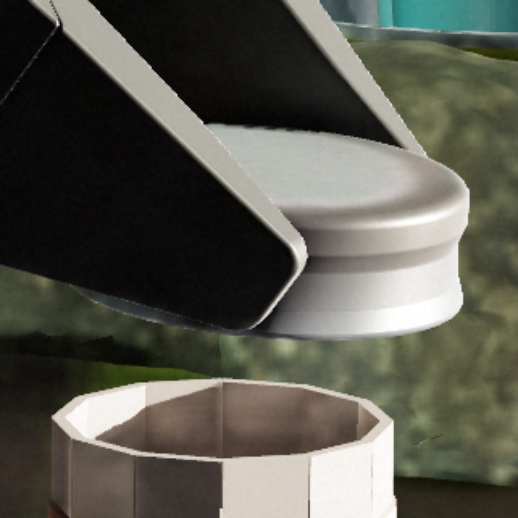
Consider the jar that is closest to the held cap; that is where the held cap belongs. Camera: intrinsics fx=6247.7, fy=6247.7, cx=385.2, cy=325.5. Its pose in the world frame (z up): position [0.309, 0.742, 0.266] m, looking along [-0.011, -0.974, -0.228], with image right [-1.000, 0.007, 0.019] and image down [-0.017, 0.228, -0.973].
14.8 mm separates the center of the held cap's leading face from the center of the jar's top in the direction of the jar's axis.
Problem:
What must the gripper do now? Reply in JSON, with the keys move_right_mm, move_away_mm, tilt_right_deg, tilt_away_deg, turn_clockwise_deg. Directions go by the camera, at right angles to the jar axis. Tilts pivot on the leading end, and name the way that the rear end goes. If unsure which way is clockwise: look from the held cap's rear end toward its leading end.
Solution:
{"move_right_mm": -3.9, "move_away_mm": 2.5, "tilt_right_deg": -4, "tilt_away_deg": 2, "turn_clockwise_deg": 0}
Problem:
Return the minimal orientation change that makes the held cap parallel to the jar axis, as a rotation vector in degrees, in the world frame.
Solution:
[2, 4, 0]
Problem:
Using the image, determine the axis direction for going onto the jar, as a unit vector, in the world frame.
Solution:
[0.00, 0.00, -1.00]
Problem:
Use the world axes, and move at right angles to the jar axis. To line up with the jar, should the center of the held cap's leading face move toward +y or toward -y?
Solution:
-y
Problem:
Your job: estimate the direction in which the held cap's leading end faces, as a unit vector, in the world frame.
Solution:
[0.07, -0.03, -1.00]
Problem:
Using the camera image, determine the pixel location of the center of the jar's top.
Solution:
[223, 418]
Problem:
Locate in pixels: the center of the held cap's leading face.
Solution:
[262, 288]
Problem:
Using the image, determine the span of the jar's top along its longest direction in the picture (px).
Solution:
335 px
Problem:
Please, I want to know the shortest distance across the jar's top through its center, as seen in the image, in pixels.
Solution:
81 px
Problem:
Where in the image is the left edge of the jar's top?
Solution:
[52, 416]
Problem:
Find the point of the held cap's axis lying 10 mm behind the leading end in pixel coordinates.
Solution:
[270, 195]
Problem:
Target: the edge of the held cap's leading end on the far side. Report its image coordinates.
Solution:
[262, 239]
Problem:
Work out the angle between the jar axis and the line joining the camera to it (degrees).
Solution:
76°
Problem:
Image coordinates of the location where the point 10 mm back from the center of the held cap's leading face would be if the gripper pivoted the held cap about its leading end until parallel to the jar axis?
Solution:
[263, 195]
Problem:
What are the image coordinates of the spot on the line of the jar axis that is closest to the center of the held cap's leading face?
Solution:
[224, 282]
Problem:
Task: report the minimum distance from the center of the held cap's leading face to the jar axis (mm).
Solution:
4.6 mm
